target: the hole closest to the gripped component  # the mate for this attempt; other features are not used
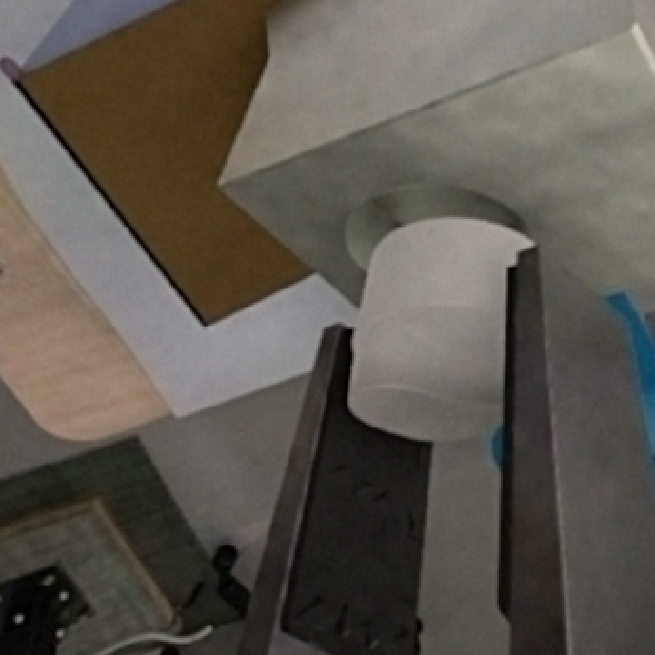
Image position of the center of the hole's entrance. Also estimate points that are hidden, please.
[439, 247]
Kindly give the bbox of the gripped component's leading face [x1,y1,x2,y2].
[371, 217, 554, 325]
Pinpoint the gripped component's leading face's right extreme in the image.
[553, 287]
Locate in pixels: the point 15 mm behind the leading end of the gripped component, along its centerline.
[454, 356]
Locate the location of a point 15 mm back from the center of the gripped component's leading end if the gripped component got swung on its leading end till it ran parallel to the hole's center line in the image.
[454, 356]
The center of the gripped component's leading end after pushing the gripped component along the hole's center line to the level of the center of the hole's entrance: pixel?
[464, 240]
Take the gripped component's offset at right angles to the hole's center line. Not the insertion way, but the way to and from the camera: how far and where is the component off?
3 mm too close to the camera
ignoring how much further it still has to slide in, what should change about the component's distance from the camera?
make it farther
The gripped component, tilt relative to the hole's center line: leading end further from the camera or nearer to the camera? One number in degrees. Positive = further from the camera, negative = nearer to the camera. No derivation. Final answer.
1
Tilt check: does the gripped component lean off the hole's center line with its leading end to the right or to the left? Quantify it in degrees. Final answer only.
0°
